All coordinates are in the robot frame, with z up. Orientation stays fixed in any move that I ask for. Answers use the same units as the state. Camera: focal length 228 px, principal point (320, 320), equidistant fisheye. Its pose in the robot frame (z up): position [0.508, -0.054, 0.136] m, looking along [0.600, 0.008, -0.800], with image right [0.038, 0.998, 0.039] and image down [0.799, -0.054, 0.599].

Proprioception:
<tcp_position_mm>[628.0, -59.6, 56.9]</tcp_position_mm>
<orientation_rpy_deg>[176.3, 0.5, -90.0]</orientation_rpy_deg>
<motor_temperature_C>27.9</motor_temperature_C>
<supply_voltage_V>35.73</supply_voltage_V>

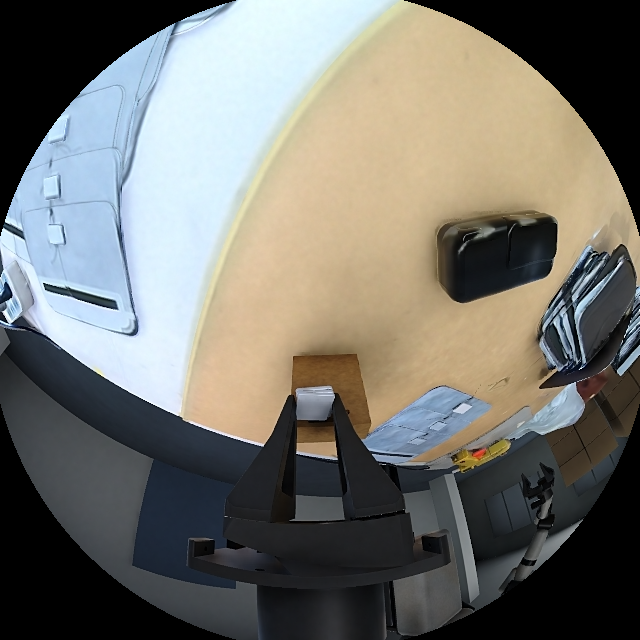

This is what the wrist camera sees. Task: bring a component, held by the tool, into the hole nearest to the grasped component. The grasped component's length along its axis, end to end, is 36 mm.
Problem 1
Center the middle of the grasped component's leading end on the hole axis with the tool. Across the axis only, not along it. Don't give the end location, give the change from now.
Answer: [0.3, 9.5, -0.2]
